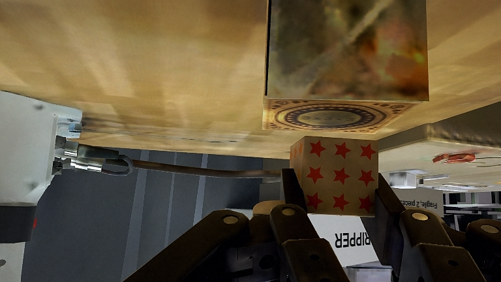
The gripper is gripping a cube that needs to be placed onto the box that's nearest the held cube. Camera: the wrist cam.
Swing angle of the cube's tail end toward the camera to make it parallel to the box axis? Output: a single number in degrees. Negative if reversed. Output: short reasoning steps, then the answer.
If it were straight, the cube would be seen about 80° from end-on
It's seen about 81° from end-on
Its tail end leans 81 - 80 = 1° away from the camera, so its leading end points toward the camera
Answer: 1
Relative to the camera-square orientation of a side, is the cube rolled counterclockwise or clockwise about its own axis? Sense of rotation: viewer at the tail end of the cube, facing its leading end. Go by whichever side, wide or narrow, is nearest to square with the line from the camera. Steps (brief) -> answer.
Across its leading end, its midline runs from (296, 140) to (365, 145)
Square to the camera, that would run from (295, 142) to (367, 143)
So it's rolled about 16° clockwise
Answer: Clockwise
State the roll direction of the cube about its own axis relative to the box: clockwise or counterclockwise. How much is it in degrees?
Clockwise, 6°
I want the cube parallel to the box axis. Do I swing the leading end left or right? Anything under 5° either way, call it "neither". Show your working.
Leading end at (330, 142)
30 mm back along its center line: (329, 213)
If it were straight, that would be at (330, 214)
The difference has a component of 1.0 px left
At about 2.46 px/mm, that's 1.0 / 2.46 = 0.4 mm
Its tail end leans asin(0.4 / 30) = 1° that way, so its leading end points right
Answer: neither
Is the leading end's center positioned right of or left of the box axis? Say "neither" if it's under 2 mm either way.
neither
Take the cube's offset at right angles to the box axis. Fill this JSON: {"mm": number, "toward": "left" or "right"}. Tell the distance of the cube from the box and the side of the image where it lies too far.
{"mm": 1.0, "toward": "right"}
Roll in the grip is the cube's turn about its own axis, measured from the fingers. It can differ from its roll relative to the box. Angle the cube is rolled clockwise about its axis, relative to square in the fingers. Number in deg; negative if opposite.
7
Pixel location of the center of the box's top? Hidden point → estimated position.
(328, 118)
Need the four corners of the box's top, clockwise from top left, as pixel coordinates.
(263, 96), (425, 101), (374, 134), (261, 130)
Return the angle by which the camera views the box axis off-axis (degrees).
76°
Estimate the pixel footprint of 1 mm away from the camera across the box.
0.5
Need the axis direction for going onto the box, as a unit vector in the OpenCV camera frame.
[0.04, -0.98, 0.18]
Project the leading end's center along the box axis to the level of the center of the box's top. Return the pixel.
(330, 118)
